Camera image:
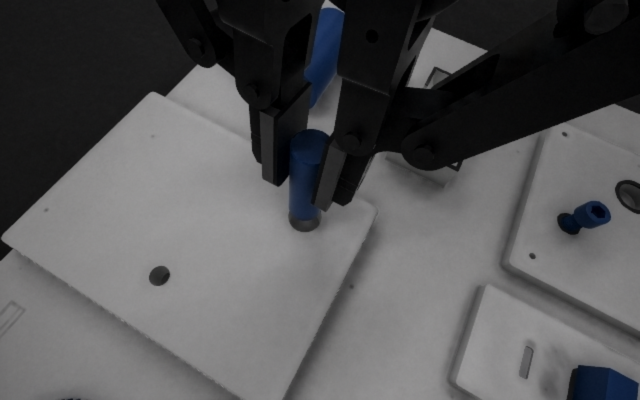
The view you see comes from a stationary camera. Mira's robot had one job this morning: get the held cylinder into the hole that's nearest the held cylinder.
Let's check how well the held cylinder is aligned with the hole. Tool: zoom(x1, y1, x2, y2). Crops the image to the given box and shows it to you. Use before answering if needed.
zoom(210, 100, 350, 240)
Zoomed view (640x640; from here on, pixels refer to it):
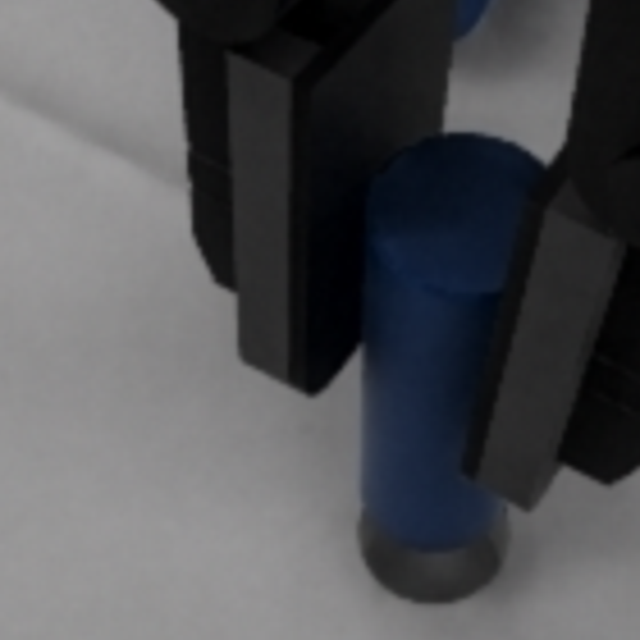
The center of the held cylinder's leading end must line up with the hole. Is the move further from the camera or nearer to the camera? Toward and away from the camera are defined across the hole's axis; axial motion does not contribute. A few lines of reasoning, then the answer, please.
Leading end at (433, 485), hole at (434, 532)
Gap along the axis ≈ 7.9 mm
Pushed straight in, it lands at (431, 512)
Its miss has a component of 19.2 px further from the camera
Scale that way ≈ 8.31 px/mm
Offset = 19.2 / 8.31 = 2.3 mm
Answer: nearer
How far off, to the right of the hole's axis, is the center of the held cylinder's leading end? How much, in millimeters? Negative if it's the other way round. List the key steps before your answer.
Leading end at (433, 485), hole at (434, 532)
Gap along the axis ≈ 7.9 mm
Pushed straight in, it lands at (431, 512)
Its miss has a component of 3.3 px to the left
Scale that way ≈ 8.9 px/mm
Offset = 3.3 / 8.9 = 0.4 mm
Answer: -0.4
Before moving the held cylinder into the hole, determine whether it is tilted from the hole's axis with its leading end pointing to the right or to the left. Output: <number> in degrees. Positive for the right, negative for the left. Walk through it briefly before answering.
Leading end at (433, 485)
30 mm back along its center line: (451, 342)
If it were straight, that would be at (439, 356)
The difference has a component of 11.1 px to the right
At about 11.23 px/mm, that's 11.1 / 11.23 = 1.0 mm
Its rear end leans asin(1.0 / 30) = 2° that way, so its leading end points to the left
Answer: -2
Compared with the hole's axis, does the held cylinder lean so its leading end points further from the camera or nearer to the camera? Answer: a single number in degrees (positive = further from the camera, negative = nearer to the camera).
-3
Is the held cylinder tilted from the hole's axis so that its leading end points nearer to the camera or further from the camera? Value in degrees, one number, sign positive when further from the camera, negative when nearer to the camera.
-3
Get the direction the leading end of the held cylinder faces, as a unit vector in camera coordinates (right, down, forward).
[-0.10, 0.44, 0.89]
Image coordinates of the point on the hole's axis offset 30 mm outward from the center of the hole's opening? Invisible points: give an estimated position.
(440, 418)
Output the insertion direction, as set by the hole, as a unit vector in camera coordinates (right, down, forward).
[-0.06, 0.40, 0.91]
